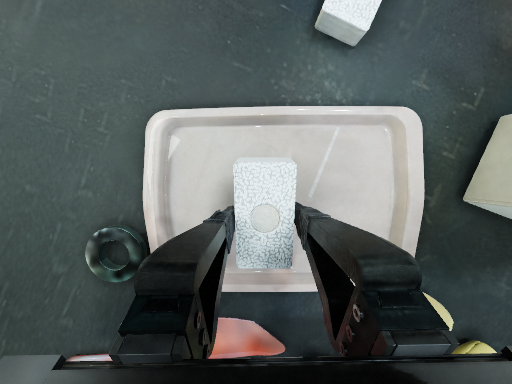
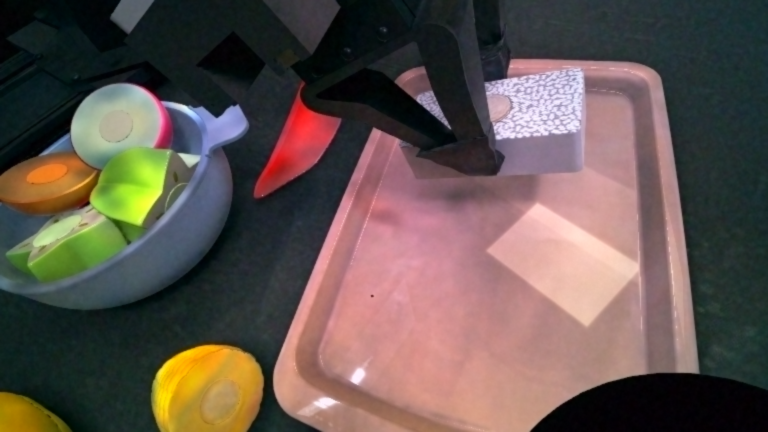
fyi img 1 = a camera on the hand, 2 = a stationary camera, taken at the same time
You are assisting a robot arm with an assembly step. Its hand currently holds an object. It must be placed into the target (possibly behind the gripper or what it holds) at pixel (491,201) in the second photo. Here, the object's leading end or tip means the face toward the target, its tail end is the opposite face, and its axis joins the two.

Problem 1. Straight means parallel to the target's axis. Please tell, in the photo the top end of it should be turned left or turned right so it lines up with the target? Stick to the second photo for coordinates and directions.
right

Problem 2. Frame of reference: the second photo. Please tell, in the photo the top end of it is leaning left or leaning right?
left

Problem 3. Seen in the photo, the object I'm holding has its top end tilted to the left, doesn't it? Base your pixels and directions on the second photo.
Yes

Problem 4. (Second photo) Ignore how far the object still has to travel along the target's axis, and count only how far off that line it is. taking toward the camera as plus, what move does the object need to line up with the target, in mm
+13 mm

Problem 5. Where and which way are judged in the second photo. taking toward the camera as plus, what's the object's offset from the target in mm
-13 mm

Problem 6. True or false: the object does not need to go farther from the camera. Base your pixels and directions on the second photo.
True

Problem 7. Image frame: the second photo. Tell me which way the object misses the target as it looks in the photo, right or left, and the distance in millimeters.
Right, 3 millimeters

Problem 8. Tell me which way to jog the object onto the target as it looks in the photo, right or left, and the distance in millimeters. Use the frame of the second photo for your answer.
Left, 3 millimeters

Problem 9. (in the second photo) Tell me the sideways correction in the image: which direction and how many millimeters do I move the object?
Left, 3 mm

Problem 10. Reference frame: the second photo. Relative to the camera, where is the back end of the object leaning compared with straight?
Away from the camera
